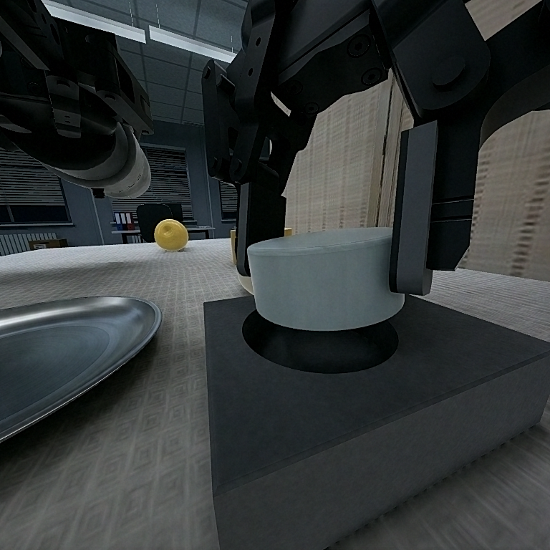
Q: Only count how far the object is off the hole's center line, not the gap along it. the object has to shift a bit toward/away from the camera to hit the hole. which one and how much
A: toward, 4.7 mm

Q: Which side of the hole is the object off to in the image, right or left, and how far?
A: Right, 3.0 mm

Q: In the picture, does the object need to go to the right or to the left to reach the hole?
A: It needs to go to the left.

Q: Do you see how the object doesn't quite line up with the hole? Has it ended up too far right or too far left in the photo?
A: It's ended up too far right.

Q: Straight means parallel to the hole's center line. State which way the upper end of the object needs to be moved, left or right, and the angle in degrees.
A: Right, 5.7 degrees
